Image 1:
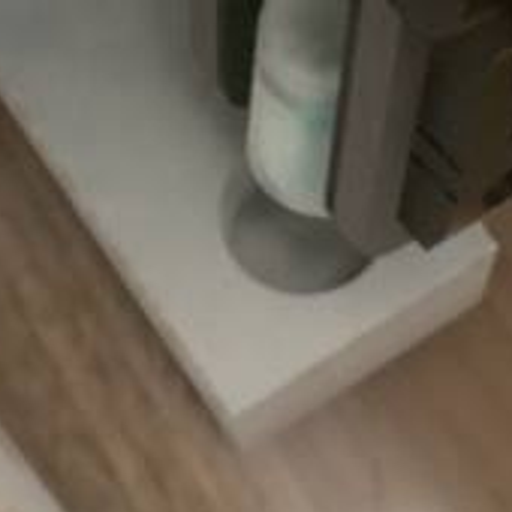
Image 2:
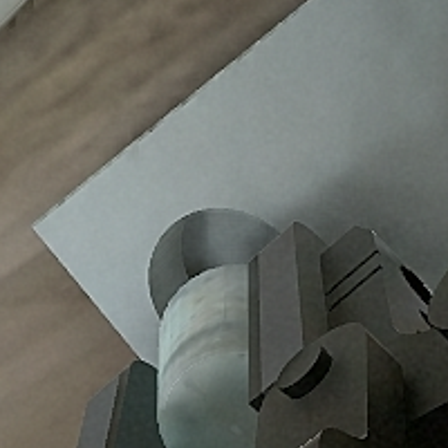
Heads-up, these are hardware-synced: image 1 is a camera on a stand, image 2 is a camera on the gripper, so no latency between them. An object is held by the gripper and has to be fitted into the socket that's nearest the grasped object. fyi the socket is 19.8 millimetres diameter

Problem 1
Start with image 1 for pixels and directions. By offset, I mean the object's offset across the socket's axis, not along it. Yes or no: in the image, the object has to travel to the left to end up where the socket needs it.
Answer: Yes

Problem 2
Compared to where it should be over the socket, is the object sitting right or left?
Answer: right

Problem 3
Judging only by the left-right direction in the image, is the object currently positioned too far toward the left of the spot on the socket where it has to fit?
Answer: No

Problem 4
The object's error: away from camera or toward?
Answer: Away from the camera.

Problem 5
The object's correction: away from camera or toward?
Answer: Toward the camera.

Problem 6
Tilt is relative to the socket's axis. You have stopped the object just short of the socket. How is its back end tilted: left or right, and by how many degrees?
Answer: Right, 3°

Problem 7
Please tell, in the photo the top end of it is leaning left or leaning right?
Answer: right

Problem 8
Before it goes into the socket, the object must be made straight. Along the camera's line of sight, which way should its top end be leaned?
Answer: Toward the camera
